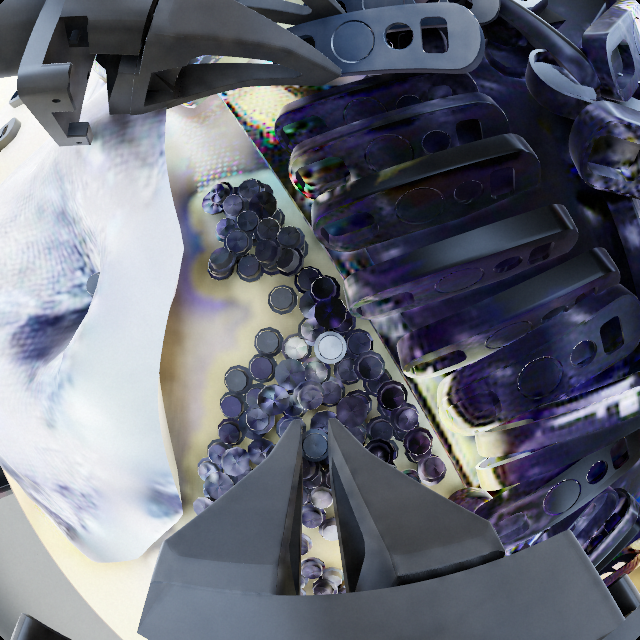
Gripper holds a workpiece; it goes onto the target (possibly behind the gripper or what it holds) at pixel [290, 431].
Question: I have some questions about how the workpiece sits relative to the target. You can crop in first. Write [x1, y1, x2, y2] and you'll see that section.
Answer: [250, 380, 370, 500]
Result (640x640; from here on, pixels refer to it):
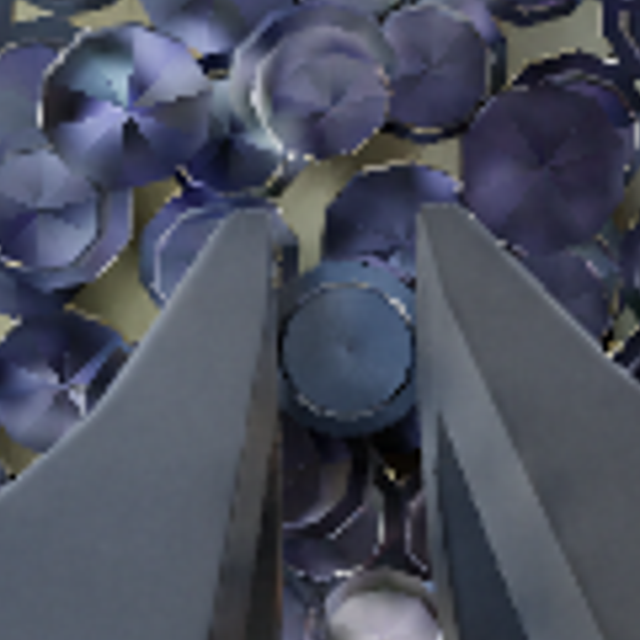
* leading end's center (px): (344, 348)
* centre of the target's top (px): (214, 274)
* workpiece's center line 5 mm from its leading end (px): (347, 350)
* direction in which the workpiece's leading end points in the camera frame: [-0.05, 0.37, 0.93]
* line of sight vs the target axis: 15°
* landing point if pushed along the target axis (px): (345, 325)
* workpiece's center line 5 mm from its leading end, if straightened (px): (343, 368)
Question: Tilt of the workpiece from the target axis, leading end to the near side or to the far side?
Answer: far side
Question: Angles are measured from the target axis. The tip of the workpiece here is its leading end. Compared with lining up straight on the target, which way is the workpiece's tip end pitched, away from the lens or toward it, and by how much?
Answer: Away from the lens, 16°
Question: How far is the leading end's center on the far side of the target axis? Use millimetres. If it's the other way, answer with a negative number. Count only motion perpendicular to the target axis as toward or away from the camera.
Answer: 1.9
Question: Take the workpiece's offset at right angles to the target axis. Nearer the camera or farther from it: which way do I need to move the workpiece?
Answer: Nearer the camera.
